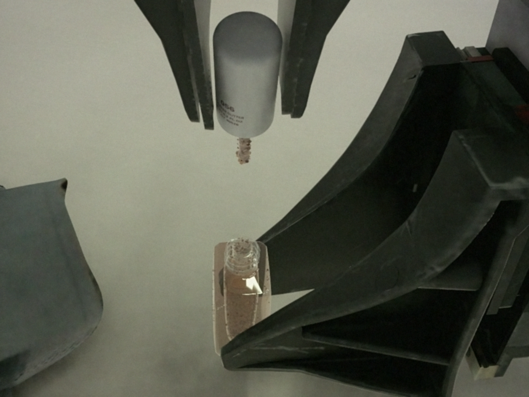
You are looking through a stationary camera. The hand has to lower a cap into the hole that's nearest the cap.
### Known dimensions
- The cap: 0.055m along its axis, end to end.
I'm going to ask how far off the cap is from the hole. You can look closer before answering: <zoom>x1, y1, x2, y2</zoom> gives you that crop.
<zoom>120, 50, 420, 350</zoom>
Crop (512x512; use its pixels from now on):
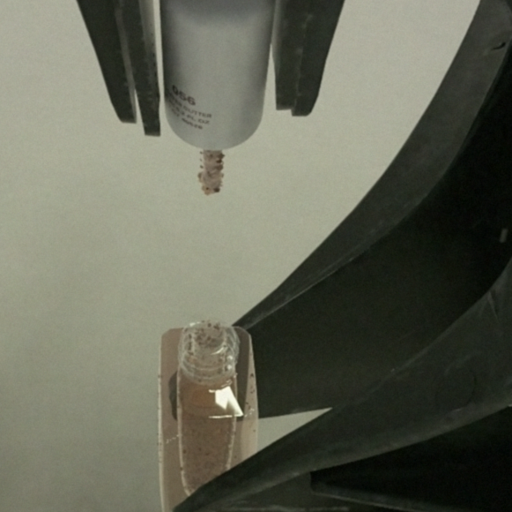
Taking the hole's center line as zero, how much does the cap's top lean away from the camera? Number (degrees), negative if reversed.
-24
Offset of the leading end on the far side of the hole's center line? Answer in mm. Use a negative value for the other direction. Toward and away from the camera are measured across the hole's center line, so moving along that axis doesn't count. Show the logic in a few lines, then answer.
Leading end at (210, 188), hole at (209, 335)
Gap along the axis ≈ 35.2 mm
Pushed straight in, it lands at (208, 328)
Its miss has a component of 6.7 px further from the camera
Scale that way ≈ 3.73 px/mm
Offset = 6.7 / 3.73 = 1.8 mm
Answer: 1.8
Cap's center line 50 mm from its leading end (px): (217, 2)
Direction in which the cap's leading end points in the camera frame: [-0.05, 0.40, 0.91]
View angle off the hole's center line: 43°
